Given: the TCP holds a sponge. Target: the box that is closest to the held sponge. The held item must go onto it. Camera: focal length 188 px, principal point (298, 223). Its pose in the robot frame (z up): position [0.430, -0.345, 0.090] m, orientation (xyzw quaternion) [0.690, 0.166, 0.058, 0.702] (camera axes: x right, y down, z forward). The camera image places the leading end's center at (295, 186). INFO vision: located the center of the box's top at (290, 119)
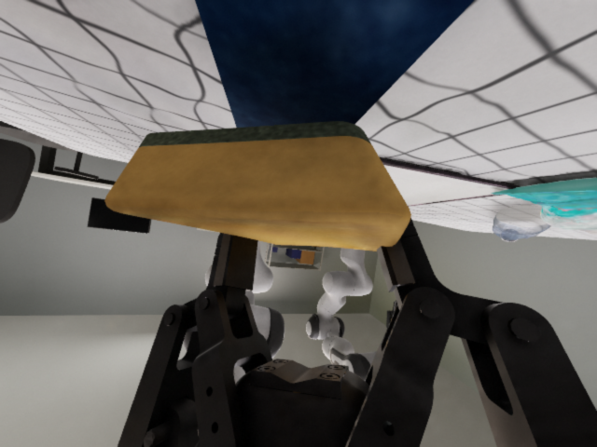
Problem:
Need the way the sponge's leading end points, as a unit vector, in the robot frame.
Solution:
[-0.01, -0.17, -0.99]

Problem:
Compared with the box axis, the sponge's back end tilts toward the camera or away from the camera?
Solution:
toward

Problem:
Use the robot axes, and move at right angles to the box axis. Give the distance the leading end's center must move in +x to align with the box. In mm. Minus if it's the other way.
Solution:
-10.4

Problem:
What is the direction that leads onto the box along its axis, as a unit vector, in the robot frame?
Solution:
[0.00, 0.00, -1.00]

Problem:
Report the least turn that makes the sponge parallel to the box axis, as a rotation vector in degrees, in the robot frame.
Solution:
[10, 0, 0]

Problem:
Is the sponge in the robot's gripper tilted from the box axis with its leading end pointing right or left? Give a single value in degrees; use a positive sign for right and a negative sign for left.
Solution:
-2.6

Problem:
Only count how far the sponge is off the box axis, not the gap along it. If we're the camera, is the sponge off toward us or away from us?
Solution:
away from us

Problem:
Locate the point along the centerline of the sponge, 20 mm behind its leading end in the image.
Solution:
(291, 223)

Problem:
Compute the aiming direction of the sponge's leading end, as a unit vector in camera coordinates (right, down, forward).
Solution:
[0.09, -0.98, 0.17]

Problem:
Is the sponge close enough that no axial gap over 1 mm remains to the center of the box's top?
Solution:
no

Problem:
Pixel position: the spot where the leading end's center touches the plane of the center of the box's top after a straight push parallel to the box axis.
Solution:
(303, 136)

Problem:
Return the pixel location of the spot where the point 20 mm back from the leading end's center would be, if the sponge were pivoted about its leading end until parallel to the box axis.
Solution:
(289, 223)
